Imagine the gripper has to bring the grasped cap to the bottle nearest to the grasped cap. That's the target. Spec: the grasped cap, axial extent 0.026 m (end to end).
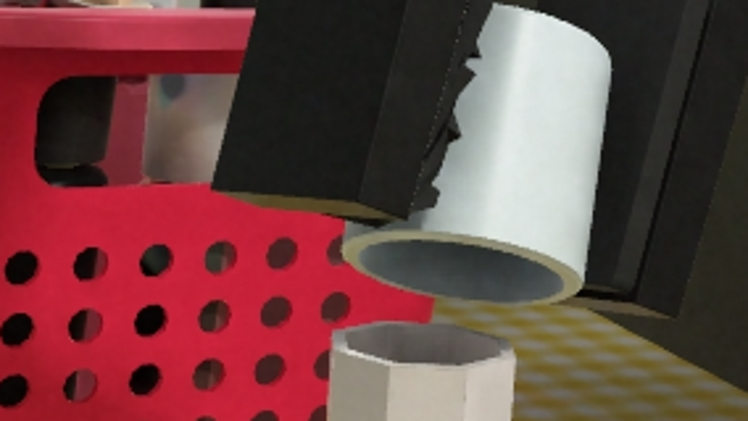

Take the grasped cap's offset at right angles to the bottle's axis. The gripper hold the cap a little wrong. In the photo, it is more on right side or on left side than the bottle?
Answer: Right side
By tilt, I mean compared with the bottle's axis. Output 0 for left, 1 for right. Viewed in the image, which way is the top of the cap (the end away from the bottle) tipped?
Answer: 1
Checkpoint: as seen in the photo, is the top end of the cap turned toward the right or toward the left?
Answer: right
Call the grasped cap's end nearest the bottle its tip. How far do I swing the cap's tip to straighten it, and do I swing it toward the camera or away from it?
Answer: 27.7°, away from the camera
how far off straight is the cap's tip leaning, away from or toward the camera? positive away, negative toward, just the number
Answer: -27.7°
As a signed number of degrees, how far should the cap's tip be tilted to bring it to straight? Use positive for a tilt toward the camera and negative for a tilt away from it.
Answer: -27.7°
